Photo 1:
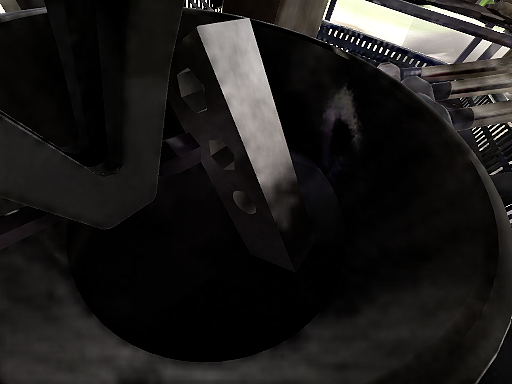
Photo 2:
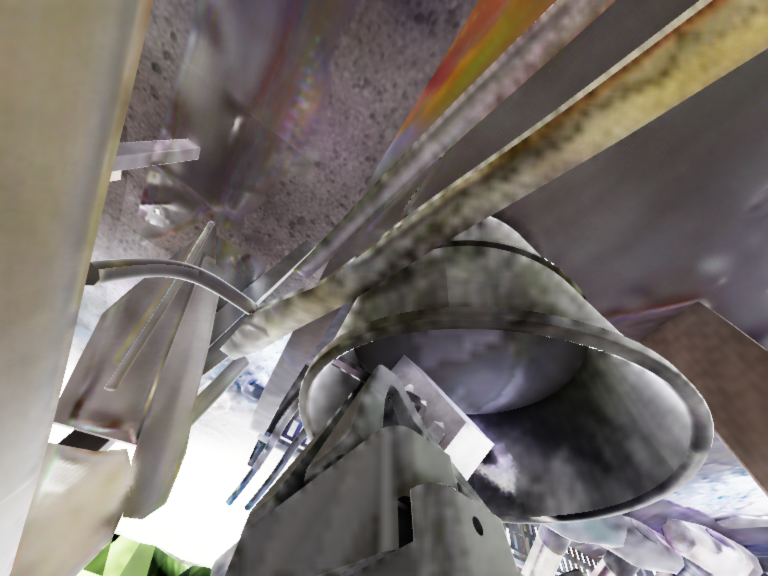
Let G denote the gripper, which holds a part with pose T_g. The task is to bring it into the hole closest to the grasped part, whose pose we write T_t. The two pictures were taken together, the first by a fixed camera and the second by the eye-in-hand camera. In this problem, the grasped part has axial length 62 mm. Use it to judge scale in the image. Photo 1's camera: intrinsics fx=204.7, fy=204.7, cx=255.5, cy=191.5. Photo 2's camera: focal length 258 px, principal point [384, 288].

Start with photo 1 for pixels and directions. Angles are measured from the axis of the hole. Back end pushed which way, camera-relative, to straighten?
Away from the camera.
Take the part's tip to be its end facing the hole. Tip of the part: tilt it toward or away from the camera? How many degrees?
Toward, 6°
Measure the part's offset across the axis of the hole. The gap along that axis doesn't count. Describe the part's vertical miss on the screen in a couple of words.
Too far up
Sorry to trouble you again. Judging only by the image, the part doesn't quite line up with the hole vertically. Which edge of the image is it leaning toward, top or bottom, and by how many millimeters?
Top, 8.0 mm
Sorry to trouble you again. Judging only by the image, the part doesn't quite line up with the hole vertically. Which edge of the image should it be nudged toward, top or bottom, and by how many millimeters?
Bottom, 8.0 mm
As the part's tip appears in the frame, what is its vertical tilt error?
Tip tilted down
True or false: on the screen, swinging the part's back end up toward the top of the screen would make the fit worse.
True
